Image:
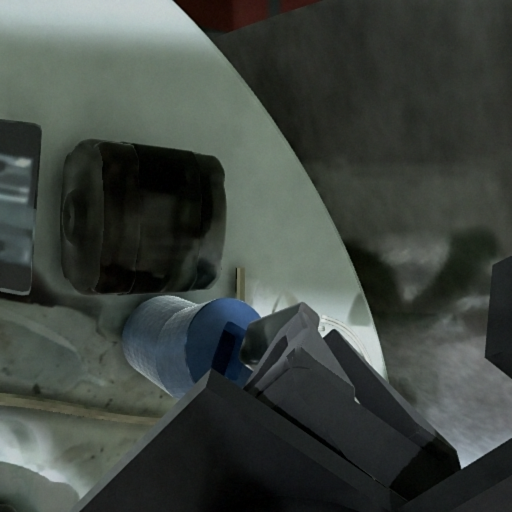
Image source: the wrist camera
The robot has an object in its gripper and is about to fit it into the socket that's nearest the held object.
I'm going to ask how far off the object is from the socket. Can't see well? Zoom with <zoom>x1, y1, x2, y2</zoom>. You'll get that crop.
<zoom>160, 270, 290, 400</zoom>
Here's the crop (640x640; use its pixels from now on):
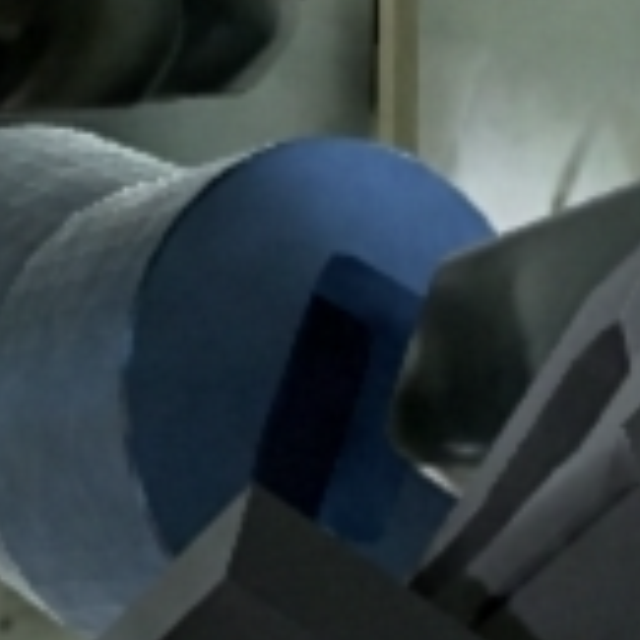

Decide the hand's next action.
Tilt the object's tail end 7° toward the bottom of the picture and 7° to the near side, pivoting on its leading end. Roll it 6° counterclockwise, as seen from its tail end. Then guide it straight in.
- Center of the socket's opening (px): (354, 396)
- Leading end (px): (449, 379)
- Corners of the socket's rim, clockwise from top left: (330, 241), (456, 316), (379, 555), (243, 483)
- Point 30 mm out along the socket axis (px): (540, 368)
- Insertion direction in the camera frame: [-0.61, 0.23, 0.76]
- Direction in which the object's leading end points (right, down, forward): [-0.67, 0.35, 0.65]
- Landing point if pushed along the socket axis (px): (355, 393)
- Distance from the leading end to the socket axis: 0.3 mm
